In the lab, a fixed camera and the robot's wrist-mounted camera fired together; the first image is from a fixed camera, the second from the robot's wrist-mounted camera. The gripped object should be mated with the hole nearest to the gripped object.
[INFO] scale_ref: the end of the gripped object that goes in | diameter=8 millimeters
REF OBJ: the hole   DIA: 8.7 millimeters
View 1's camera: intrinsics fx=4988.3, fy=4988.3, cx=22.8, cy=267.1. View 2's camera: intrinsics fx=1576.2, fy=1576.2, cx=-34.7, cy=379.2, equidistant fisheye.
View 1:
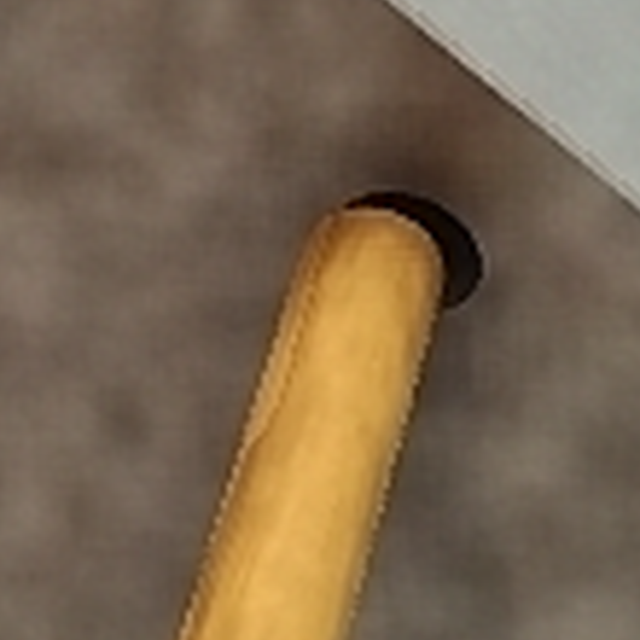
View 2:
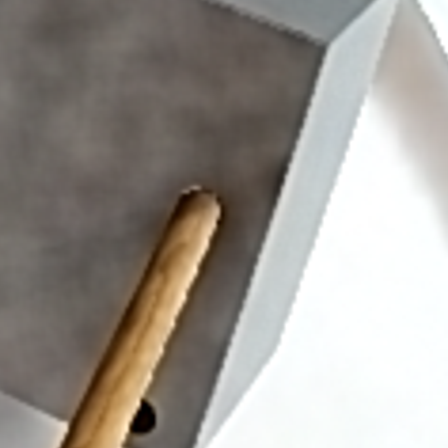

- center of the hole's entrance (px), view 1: [407, 252]
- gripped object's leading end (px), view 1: [377, 253]
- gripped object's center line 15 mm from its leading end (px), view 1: [329, 414]
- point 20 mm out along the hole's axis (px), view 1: [298, 492]
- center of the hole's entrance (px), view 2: [200, 210]
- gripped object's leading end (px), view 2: [199, 206]
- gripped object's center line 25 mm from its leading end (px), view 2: [171, 269]
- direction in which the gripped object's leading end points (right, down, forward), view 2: [0.32, -0.52, 0.79]
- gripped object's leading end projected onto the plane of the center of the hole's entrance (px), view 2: [203, 202]
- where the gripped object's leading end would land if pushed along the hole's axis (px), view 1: [386, 233]
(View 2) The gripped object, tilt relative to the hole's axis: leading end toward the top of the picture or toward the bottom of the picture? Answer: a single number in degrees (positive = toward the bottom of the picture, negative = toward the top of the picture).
-3.7
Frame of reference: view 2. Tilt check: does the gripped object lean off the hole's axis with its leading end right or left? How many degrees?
8.9 degrees left
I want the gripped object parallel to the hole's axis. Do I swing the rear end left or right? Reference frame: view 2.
left
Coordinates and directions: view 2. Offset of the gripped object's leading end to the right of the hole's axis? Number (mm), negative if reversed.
+0.5
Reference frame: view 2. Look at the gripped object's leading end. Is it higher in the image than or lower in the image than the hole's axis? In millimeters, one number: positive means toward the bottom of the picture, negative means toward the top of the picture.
-1.6
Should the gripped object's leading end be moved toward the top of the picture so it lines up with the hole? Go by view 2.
no
